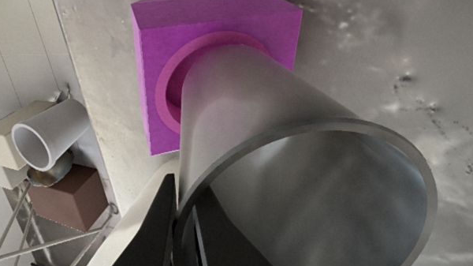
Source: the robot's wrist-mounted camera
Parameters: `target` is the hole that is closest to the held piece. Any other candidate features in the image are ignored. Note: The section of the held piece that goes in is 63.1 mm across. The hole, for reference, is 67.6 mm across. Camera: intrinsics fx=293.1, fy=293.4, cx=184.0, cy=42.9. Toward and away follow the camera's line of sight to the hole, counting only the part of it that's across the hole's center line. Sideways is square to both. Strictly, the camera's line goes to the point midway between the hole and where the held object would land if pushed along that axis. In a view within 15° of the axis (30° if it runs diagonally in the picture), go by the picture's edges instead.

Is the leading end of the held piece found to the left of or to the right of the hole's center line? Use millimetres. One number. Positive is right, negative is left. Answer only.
7.0

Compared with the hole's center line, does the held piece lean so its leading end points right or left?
right

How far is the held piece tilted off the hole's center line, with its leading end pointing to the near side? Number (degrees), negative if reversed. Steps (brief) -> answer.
If it were straight, the held piece would be seen about 42° from end-on
It's seen about 30° from end-on
Its back end leans 42 - 30 = 12° to the near side, so its leading end points to the far side
Answer: -12

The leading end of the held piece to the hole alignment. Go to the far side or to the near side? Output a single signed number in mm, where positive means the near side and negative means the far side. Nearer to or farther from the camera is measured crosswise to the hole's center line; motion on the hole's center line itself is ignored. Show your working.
Leading end at [230, 88], hole at [216, 89]
Gap along the axis ≈ 9.6 mm
Pushed straight in, it lands at [224, 80]
Its miss has a component of 3.3 px to the near side
Scale that way ≈ 1.22 px/mm
Offset = 3.3 / 1.22 = 2.7 mm
Answer: -2.7

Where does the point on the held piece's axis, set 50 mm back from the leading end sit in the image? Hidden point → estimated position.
[256, 139]

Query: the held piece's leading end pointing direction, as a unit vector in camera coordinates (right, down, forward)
[-0.09, -0.31, 0.95]

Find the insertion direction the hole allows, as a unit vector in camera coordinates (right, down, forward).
[-0.26, -0.42, 0.87]

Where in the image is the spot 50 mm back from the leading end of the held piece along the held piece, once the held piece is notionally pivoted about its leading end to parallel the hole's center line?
[273, 148]
